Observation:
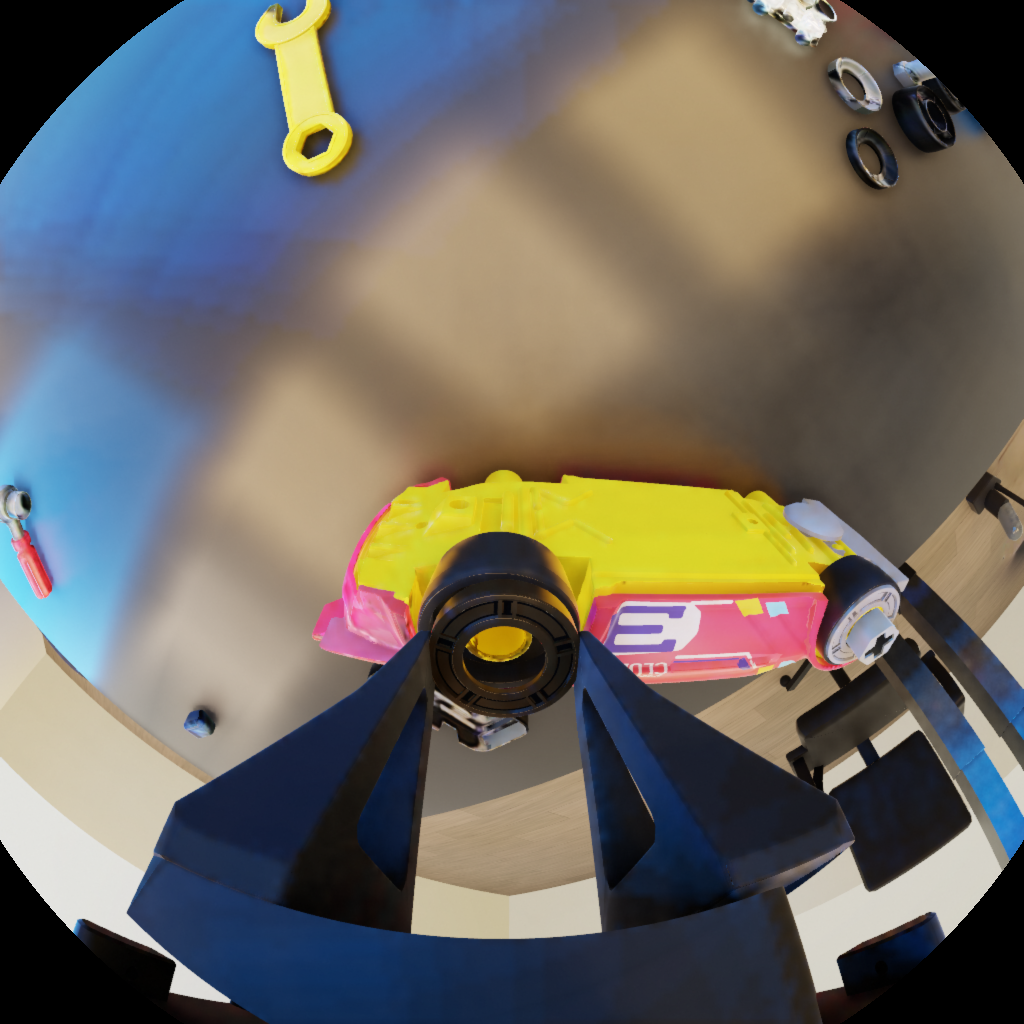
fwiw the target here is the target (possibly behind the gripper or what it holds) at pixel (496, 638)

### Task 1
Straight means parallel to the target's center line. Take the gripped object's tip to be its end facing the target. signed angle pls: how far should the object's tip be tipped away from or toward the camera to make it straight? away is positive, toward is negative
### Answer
-11°
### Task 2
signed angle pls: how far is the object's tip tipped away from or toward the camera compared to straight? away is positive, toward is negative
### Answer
+11°
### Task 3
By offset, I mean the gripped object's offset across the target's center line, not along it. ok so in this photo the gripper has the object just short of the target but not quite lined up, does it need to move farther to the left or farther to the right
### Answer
farther to the left
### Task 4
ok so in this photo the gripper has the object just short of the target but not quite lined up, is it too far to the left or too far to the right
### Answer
too far to the right
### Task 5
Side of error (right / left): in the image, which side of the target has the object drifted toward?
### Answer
Right
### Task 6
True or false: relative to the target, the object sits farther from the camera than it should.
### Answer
False
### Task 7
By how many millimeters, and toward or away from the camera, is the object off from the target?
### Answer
4.9 mm toward the camera.
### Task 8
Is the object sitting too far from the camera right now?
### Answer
No
